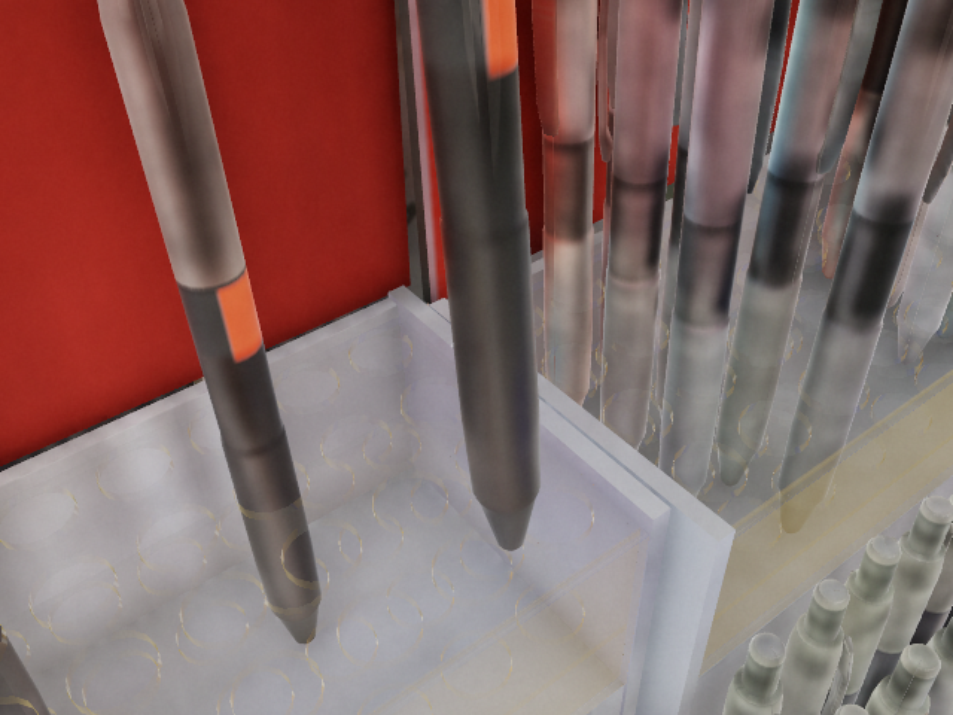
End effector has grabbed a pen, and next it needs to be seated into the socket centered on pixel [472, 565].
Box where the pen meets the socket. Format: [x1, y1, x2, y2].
[390, 450, 640, 700]
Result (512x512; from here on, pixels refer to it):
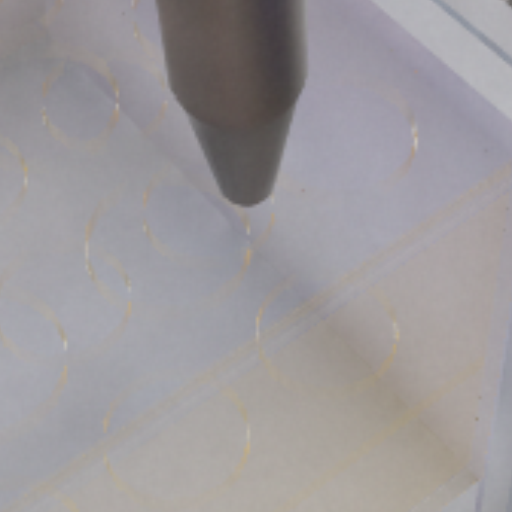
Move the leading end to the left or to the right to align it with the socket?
left
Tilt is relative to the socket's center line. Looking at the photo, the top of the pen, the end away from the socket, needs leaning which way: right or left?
right
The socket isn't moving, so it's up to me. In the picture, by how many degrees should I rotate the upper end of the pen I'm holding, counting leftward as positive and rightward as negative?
-4°
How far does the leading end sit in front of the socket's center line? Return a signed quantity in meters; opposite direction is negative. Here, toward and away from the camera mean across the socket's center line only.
-0.0013
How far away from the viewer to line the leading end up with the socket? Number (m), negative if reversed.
-0.0013
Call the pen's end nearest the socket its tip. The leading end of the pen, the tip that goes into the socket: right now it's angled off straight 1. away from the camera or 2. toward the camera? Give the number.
2
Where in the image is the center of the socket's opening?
(168, 236)
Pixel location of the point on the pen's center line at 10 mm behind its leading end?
(240, 104)
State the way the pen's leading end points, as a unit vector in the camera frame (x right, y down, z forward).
[0.08, 0.79, 0.61]
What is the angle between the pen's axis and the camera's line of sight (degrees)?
41
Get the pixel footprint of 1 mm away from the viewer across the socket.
10.8
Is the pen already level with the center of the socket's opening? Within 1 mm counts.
no
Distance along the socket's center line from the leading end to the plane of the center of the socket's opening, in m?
0.0034 m
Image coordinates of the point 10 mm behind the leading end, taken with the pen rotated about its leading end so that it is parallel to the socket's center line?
(250, 111)
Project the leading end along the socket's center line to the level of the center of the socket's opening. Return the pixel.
(247, 222)
